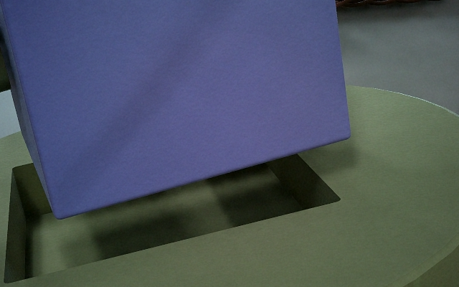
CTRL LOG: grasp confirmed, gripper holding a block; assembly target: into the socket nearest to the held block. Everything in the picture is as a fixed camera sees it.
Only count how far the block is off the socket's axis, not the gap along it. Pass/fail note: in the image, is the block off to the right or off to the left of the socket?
Off to the right
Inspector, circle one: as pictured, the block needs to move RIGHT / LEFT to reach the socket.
Left
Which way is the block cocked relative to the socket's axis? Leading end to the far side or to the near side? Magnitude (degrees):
0 degrees
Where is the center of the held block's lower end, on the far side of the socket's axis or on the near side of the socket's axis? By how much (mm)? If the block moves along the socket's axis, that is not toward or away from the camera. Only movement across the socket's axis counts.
far side, 1.5 mm
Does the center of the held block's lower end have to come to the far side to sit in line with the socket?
no
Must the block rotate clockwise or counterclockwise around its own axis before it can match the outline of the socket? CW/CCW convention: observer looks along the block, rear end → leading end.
clockwise
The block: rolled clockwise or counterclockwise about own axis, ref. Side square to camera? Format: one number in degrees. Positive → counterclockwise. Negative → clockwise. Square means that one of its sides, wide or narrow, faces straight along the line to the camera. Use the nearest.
+12
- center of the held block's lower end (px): [170, 138]
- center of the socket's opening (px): [154, 181]
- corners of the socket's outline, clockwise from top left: [12, 167], [256, 112], [342, 200], [3, 284]
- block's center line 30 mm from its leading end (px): [144, 5]
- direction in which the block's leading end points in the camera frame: [0.16, 0.93, 0.33]
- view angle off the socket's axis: 69 degrees
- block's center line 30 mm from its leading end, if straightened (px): [144, 5]
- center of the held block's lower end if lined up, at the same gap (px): [146, 144]
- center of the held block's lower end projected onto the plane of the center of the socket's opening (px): [177, 174]
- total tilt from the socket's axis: 0 degrees
